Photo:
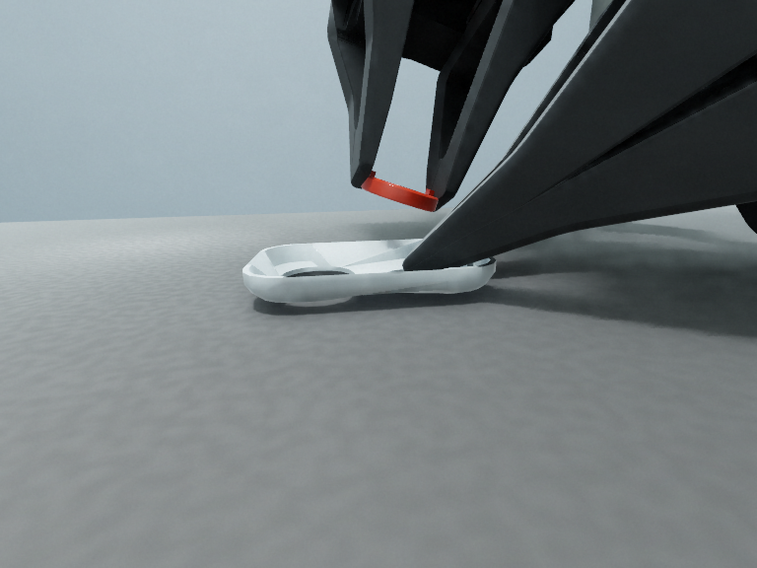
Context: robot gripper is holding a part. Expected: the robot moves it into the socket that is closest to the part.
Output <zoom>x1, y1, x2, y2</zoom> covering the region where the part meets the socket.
<zoom>120, 80, 540, 500</zoom>
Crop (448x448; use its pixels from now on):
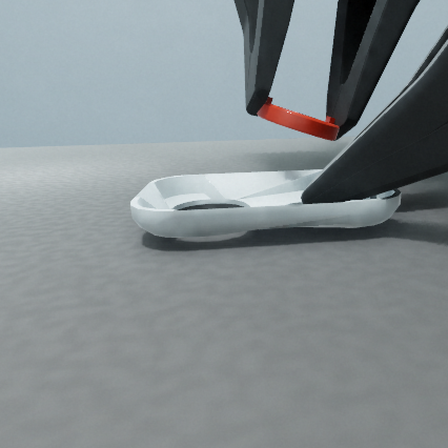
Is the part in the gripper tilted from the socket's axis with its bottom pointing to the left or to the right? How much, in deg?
Left, 19°
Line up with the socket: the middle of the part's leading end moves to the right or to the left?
Left
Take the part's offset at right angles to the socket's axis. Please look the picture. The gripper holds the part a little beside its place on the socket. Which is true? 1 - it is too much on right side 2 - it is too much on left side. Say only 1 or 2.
1
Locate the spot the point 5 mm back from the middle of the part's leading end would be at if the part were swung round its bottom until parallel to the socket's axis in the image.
(294, 108)
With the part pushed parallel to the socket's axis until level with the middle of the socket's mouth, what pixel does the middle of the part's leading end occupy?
(294, 168)
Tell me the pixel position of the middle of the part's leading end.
(294, 127)
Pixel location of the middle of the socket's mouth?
(265, 187)
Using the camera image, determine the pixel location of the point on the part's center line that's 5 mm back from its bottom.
(300, 109)
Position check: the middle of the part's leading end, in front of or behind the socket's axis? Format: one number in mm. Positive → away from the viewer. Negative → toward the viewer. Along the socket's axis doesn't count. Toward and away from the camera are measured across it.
25.3
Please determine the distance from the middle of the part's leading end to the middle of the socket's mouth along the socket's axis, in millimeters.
11.3 mm
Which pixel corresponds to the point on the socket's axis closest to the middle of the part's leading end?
(263, 135)
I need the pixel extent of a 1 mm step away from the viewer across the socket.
1.0
